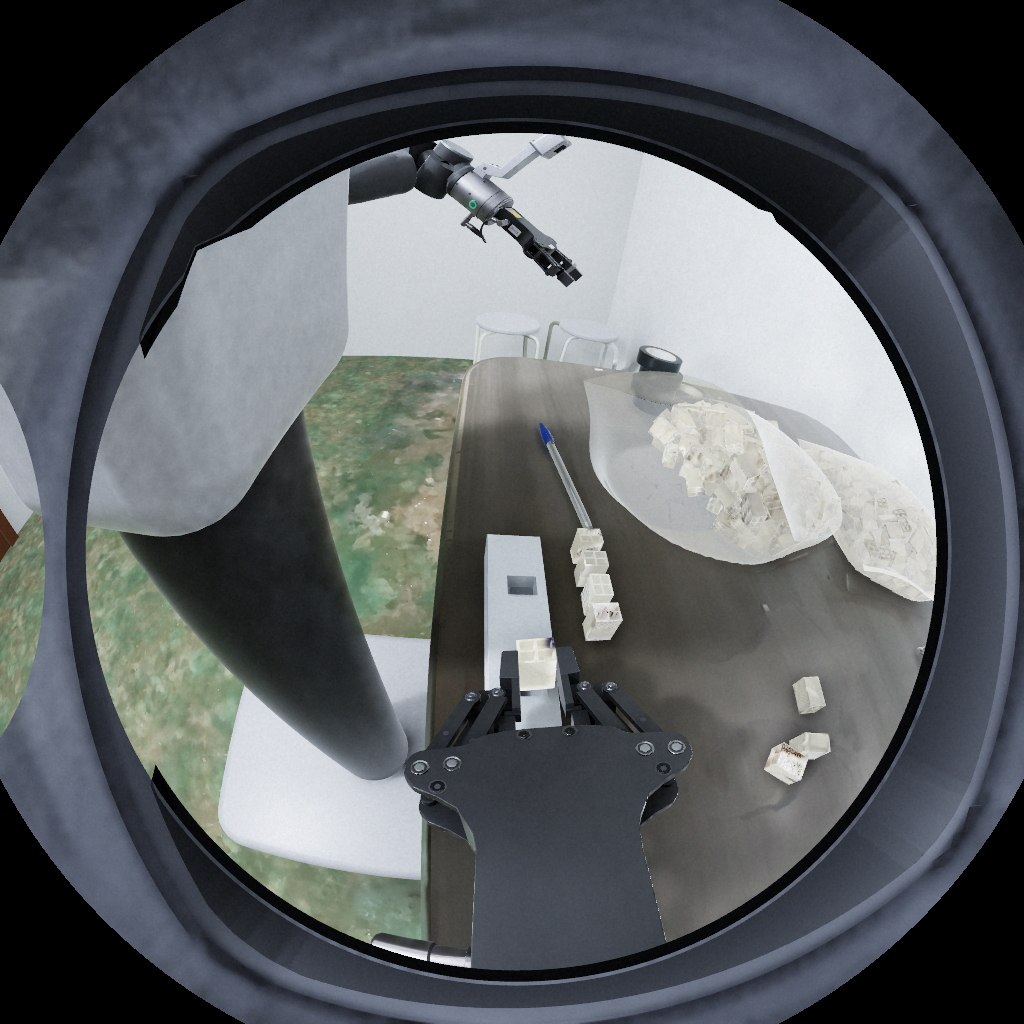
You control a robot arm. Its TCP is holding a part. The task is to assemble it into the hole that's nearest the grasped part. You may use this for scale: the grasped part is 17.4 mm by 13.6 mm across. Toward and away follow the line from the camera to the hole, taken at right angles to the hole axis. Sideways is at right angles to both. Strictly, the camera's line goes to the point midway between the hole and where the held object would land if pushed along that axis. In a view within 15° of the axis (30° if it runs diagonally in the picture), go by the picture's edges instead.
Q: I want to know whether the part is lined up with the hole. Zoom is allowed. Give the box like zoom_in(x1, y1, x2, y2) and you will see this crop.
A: zoom_in(490, 620, 590, 720)
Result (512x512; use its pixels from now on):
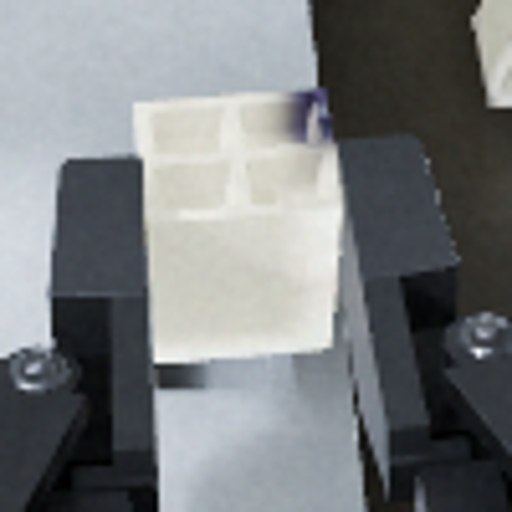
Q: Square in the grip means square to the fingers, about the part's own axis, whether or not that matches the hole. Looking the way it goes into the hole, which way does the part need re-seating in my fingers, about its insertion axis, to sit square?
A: Clockwise
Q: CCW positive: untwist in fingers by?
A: -3°
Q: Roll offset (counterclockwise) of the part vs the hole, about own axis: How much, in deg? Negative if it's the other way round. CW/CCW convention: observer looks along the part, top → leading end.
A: 1
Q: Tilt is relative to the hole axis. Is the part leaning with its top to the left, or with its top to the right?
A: Top to the left
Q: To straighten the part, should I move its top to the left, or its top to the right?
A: Top to the right
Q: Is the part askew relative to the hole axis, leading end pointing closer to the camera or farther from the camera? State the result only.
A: closer
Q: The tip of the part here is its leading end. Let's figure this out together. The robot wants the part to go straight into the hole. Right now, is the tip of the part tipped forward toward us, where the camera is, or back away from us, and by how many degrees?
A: Forward toward us, 6 degrees.
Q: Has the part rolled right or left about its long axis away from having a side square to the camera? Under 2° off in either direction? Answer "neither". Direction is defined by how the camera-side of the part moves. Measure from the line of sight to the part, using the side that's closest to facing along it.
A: right
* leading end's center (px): (232, 298)
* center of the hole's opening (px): (202, 326)
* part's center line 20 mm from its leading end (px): (237, 180)
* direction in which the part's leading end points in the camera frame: [0.02, 0.84, 0.55]
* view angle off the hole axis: 24°
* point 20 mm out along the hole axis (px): (236, 247)
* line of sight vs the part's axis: 33°
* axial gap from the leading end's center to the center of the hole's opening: 8.5 mm
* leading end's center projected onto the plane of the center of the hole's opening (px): (218, 330)
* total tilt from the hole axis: 13°
